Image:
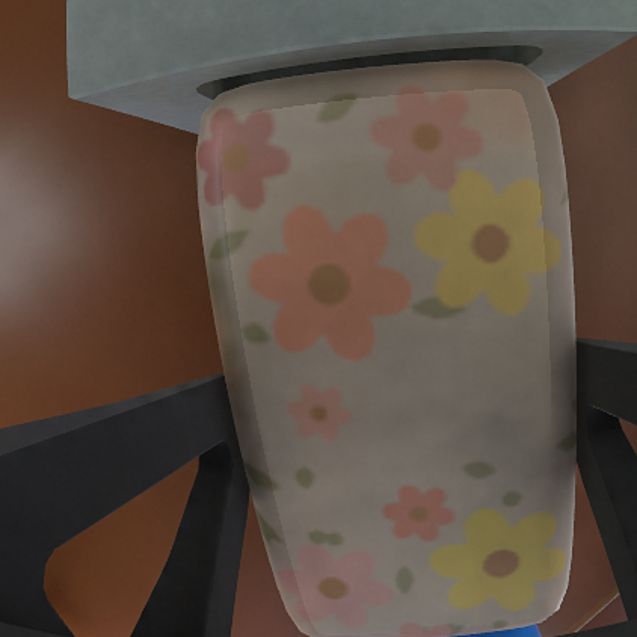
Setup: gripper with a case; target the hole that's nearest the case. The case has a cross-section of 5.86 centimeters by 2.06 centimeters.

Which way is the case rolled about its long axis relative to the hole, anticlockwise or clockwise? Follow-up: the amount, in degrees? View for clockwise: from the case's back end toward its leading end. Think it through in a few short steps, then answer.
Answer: Across its leading end, its midline runs from (226, 93) to (514, 61)
Matched to the hole, that would run from (225, 92) to (513, 63)
So it's rolled about 2° anticlockwise
Answer: 2° anticlockwise
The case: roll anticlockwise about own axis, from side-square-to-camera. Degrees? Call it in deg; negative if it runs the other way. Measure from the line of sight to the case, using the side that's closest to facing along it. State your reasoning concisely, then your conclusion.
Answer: Across its leading end, its midline runs from (226, 93) to (514, 61)
Square to the camera, that would run from (225, 92) to (513, 63)
So it's rolled about 2° anticlockwise
Answer: +2
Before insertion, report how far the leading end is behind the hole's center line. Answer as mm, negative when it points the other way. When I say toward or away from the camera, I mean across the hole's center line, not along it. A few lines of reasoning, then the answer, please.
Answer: Leading end at (368, 72), hole at (369, 71)
Gap along the axis ≈ 1.6 mm
Pushed straight in, it lands at (367, 63)
Its miss has a component of 8.0 px toward the viewer
Scale that way ≈ 1.33 px/mm
Offset = 8.0 / 1.33 = 6.0 mm
Answer: -6.0
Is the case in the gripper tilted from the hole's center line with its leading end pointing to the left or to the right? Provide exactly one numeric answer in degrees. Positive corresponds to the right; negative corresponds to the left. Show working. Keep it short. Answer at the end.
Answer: Leading end at (368, 72)
50 mm back along its center line: (400, 369)
If it were straight, that would be at (403, 368)
The difference has a component of 3.2 px to the left
At about 5.84 px/mm, that's 3.2 / 5.84 = 0.5 mm
Its back end leans asin(0.5 / 50) = 1° that way, so its leading end points to the right
Answer: +1
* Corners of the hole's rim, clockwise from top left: (184, 86), (553, 44), (520, 71), (221, 105)
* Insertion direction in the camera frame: [-0.11, -0.97, -0.20]
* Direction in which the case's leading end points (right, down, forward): [-0.10, -0.98, -0.19]
